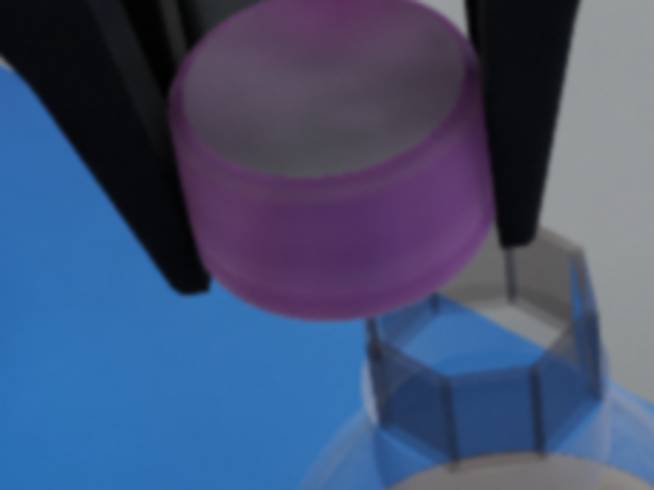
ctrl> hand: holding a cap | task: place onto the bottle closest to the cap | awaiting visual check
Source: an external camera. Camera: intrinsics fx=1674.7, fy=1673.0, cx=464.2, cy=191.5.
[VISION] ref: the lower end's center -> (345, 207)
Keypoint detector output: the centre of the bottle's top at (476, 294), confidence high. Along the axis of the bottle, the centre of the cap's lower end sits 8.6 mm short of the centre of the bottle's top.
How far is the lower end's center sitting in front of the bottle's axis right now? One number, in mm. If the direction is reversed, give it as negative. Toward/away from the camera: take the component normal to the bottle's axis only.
-6.0

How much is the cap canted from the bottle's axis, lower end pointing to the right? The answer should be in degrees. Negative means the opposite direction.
0

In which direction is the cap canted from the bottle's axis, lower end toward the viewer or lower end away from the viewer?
Away

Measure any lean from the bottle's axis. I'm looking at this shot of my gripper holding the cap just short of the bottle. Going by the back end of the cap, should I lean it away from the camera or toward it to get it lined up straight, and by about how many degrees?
Away from the camera, 2°
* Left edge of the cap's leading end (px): (193, 228)
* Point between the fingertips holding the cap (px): (355, 241)
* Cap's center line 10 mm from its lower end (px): (332, 134)
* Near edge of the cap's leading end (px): (356, 322)
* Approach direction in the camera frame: [0.08, 0.73, 0.68]
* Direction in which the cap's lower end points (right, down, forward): [0.07, 0.71, 0.70]
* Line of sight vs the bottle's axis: 44°
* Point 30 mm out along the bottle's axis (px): (452, 58)
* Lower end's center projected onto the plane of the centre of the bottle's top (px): (355, 269)
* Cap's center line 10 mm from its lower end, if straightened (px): (332, 131)
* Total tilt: 2°
